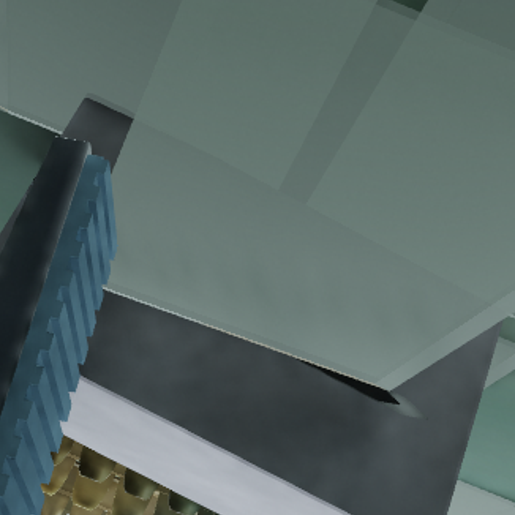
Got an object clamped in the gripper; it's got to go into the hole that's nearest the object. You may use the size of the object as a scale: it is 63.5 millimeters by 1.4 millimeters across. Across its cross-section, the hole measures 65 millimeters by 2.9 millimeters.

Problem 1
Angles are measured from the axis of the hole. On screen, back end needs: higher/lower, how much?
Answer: Lower, 2°
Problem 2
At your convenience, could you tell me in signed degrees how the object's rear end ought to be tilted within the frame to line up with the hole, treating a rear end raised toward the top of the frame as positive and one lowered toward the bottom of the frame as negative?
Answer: -2°
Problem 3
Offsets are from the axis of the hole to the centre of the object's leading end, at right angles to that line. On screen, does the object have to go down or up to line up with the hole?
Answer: Up
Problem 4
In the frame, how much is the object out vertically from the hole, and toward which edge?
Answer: 2.7 mm, toward the bottom edge
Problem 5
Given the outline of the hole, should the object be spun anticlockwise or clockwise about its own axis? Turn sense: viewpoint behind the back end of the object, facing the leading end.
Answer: Clockwise
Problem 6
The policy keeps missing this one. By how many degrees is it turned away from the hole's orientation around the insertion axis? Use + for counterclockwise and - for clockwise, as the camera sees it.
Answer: 9°
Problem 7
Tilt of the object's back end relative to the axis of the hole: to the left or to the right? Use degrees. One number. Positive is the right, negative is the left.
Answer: 1
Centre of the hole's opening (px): (249, 325)
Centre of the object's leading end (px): (233, 335)
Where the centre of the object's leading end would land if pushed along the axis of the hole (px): (230, 337)
